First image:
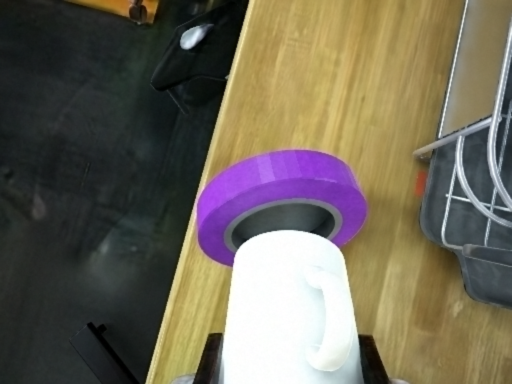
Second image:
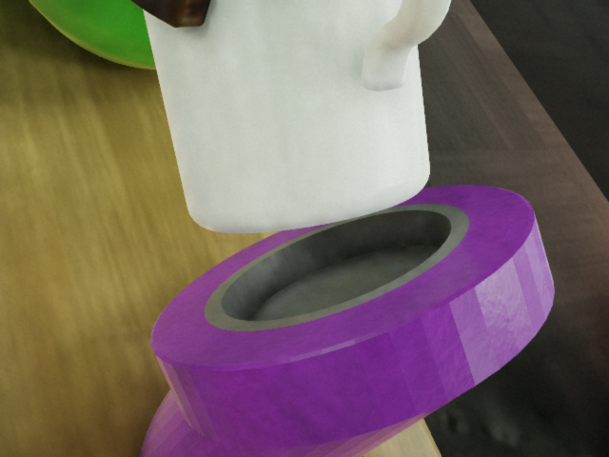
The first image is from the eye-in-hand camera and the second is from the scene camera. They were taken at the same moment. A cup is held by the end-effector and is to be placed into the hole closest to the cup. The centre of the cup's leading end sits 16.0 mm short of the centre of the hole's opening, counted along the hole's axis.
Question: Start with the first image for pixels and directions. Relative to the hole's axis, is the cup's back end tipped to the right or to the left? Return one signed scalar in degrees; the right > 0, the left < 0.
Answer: -10
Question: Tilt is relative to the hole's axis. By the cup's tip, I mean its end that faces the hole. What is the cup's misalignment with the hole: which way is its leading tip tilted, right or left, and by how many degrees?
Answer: Right, 10 degrees
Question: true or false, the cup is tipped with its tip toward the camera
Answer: false
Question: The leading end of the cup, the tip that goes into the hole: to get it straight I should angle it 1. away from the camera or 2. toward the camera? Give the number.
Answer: 2
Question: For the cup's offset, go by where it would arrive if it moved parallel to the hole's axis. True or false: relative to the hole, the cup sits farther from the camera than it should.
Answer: True
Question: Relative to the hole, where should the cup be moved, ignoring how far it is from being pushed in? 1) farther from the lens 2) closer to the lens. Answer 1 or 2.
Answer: 2
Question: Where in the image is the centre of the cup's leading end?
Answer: x=288, y=255
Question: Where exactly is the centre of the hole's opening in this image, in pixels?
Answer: x=283, y=233
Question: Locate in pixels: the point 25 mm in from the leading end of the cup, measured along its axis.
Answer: x=289, y=293
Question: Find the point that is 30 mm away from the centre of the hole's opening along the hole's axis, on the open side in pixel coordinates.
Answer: x=293, y=276
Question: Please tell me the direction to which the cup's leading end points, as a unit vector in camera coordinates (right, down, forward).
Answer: [0.04, -0.75, 0.66]
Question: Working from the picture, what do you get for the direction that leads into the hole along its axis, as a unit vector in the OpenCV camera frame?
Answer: [-0.15, -0.79, 0.60]
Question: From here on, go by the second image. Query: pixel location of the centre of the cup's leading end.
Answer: x=312, y=208
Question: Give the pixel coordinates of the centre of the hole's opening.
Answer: x=333, y=259
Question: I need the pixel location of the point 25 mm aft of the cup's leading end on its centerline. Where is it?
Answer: x=297, y=119
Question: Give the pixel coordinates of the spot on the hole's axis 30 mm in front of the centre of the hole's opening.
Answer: x=298, y=161
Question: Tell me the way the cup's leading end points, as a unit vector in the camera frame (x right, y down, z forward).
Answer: [0.16, 0.97, 0.19]
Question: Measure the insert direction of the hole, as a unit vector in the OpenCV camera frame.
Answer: [0.34, 0.91, 0.25]
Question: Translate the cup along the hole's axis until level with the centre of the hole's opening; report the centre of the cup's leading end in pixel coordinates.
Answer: x=331, y=260
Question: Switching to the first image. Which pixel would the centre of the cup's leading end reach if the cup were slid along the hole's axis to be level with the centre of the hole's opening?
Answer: x=283, y=233
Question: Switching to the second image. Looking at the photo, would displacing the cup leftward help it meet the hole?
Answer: No
